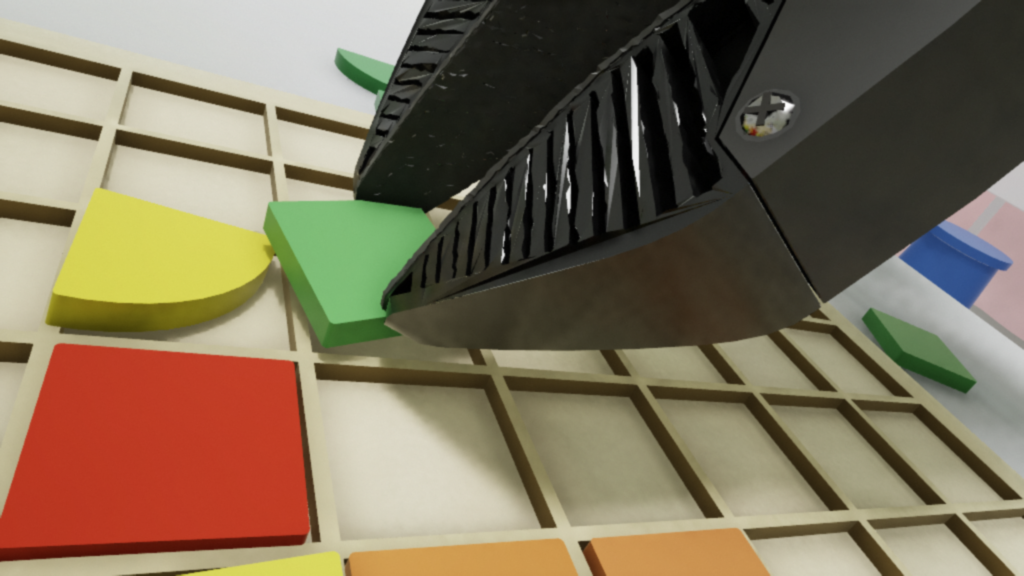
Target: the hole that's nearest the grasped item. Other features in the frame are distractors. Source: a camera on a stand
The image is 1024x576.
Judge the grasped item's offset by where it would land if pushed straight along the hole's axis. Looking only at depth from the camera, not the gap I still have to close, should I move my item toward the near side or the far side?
Toward the far side.

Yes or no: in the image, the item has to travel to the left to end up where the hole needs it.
No

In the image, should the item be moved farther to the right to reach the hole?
Yes

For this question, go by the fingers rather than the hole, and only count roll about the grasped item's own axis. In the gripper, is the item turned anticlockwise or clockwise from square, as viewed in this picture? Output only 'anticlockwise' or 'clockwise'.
anticlockwise

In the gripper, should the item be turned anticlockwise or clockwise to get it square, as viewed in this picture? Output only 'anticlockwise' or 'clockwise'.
clockwise

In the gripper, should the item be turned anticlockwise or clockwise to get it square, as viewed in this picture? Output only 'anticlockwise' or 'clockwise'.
clockwise

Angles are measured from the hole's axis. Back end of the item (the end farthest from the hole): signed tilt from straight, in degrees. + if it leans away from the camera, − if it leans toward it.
-7°

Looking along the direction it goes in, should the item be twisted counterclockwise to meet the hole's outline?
No.

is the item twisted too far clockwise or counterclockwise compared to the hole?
counterclockwise

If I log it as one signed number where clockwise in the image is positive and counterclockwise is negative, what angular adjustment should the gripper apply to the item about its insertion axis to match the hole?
17°
